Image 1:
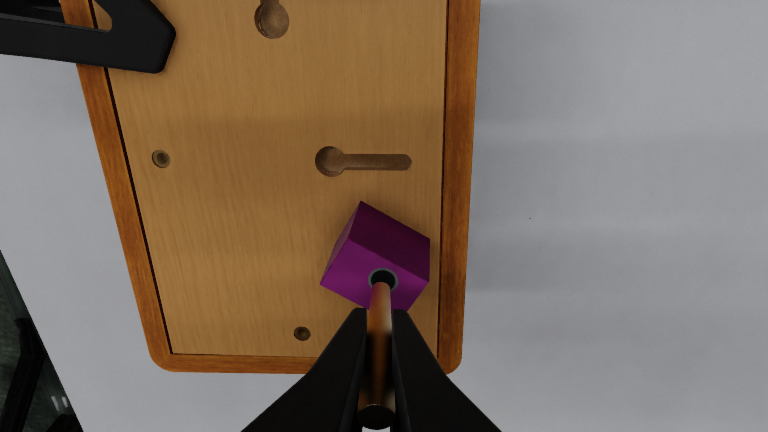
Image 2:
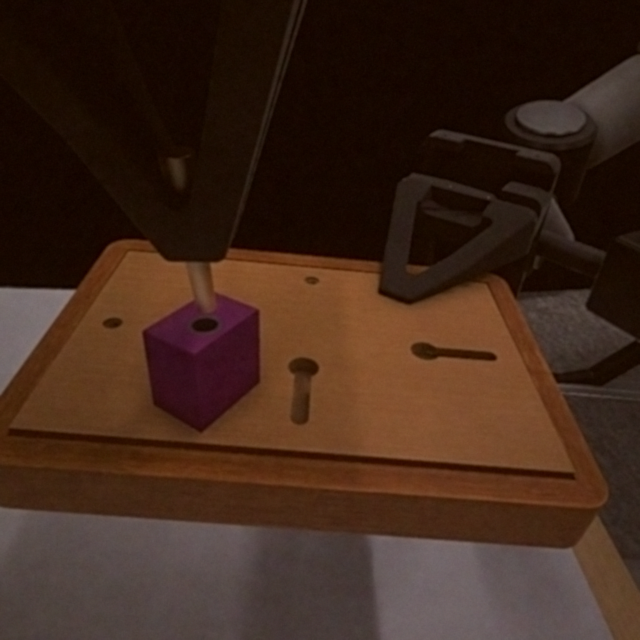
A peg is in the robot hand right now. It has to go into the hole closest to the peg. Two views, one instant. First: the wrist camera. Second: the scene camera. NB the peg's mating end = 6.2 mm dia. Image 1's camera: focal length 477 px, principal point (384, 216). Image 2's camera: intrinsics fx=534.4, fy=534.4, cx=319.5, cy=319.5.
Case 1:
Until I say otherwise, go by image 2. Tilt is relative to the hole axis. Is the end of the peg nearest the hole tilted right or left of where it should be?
right

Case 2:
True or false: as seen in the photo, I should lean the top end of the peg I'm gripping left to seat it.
False

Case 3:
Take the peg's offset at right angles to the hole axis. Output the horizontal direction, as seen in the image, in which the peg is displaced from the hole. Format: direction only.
right

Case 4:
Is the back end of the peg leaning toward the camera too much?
Yes

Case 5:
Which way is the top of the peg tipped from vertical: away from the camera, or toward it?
toward
